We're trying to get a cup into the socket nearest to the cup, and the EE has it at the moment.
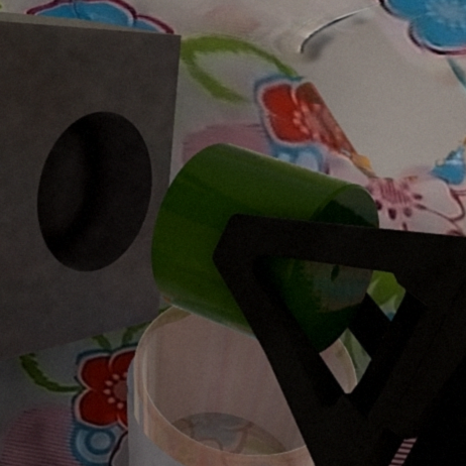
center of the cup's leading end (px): (208, 227)
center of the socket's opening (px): (98, 193)
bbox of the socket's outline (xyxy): [37, 111, 151, 271]
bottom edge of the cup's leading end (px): (182, 308)
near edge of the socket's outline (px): (40, 177)
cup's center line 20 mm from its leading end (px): (261, 247)
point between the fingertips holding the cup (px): (273, 242)
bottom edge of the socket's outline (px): (79, 271)
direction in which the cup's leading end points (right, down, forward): [-0.84, -0.34, 0.43]
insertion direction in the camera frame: [-0.84, -0.27, 0.47]
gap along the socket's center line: 47.3 mm
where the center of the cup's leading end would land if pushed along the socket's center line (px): (93, 196)
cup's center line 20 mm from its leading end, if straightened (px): (261, 242)
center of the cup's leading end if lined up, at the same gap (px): (212, 223)
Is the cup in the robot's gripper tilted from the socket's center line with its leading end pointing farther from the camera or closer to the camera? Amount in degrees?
2.2 degrees closer
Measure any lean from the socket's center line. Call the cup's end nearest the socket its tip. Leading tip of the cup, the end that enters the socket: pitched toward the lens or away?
Toward the lens
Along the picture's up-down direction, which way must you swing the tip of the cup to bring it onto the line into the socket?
Downward
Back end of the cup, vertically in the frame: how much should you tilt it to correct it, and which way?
3.8°, up
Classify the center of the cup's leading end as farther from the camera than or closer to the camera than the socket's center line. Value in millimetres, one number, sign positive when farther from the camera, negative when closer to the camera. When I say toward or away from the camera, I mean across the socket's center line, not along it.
-1.8
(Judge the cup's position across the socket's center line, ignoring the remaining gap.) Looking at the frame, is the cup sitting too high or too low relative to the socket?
Too low
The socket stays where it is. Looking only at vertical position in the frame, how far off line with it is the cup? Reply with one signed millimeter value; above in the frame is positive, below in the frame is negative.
-1.5 mm
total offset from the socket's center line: 2.3 mm
